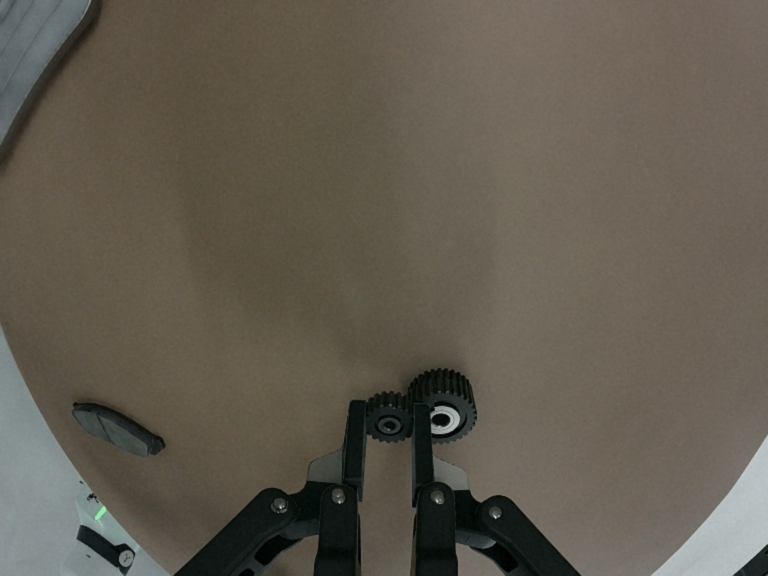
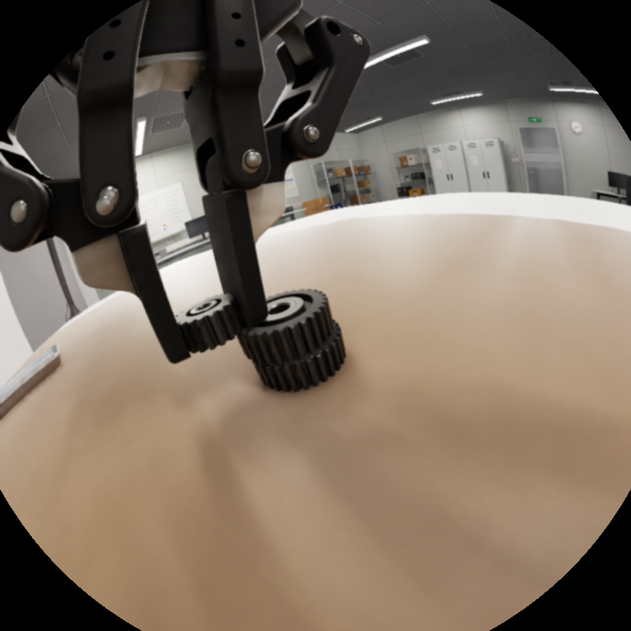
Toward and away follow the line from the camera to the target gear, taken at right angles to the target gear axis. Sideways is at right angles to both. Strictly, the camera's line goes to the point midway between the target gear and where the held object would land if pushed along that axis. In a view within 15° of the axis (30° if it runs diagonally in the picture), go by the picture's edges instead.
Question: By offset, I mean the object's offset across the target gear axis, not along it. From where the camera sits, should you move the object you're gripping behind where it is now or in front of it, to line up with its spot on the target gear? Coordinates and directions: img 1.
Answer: Behind

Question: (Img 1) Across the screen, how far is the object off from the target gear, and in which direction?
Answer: 21.7 mm to the left

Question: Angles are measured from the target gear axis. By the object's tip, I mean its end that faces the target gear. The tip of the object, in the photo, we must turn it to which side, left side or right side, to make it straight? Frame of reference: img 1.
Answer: right

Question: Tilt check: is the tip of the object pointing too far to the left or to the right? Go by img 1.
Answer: left
